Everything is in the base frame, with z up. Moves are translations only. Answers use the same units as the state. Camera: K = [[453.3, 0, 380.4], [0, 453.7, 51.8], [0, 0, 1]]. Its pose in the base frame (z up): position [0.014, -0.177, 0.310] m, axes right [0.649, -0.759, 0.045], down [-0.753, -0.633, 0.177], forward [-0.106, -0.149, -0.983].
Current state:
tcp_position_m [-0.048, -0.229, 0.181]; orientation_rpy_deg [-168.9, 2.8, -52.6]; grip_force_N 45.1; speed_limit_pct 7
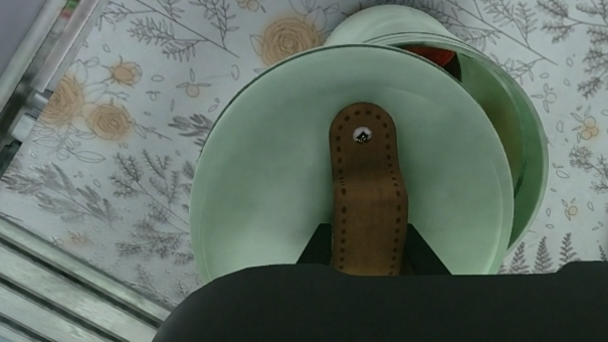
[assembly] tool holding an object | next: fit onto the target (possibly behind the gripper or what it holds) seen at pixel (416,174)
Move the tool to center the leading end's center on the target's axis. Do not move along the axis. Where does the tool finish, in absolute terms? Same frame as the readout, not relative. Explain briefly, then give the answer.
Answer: Now at [-0.048, -0.229, 0.181]
Move by [0.018, -0.016, 0.000]
x: -0.048 + 0.018 = -0.030
y: -0.229 - 0.016 = -0.245
z: 0.181 + 0.000 = 0.181
Final answer: [-0.030, -0.245, 0.181]
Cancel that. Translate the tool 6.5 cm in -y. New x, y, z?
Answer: [-0.048, -0.294, 0.181]
